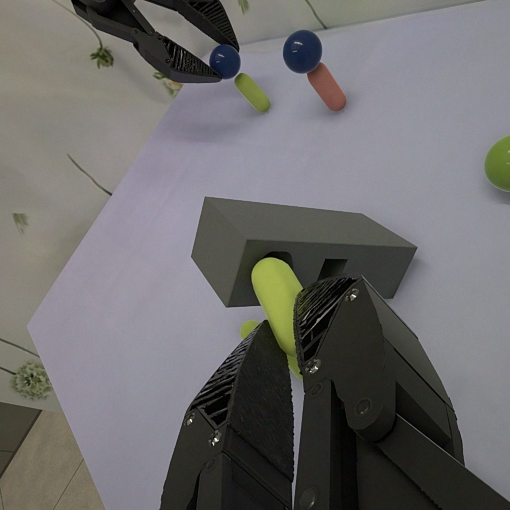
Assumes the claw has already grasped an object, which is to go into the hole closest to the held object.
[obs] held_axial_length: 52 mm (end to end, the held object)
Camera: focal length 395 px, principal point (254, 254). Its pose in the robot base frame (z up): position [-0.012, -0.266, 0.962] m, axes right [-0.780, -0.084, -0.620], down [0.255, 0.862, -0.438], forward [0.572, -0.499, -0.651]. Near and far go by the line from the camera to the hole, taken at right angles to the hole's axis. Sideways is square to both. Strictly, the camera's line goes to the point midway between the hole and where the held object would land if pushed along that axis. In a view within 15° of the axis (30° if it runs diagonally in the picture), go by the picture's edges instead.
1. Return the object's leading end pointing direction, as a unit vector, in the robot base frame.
[0.52, -0.85, -0.06]
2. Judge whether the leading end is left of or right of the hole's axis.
Left
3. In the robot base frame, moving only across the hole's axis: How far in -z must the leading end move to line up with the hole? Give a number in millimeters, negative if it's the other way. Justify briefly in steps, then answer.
Move right ≈ 1.1 mm, along [-0.74, -0.66, -0.15]
Move away from the camera ≈ 8.4 mm, along [0.11, 0.10, -0.99]
z: 1.1 × -0.15 + 8.4 × -0.99 = -8.5 mm
=> 8.5
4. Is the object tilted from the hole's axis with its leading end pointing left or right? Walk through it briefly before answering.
Leading end at (266, 268)
30 mm back along its center line: (288, 309)
If it were straight, that would be at (299, 302)
The difference has a component of 12.9 px left
At about 2.3 px/mm, that's 12.9 / 2.3 = 5.6 mm
Its back end leans asin(5.6 / 30) = 11° that way, so its leading end points right
=> Right
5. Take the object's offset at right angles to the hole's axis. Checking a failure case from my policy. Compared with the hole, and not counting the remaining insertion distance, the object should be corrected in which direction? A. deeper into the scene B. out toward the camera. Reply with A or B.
A
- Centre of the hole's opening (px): (273, 272)
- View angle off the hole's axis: 45 degrees
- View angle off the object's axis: 43 degrees
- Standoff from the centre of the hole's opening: 3.1 mm
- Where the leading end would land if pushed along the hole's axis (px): (263, 265)
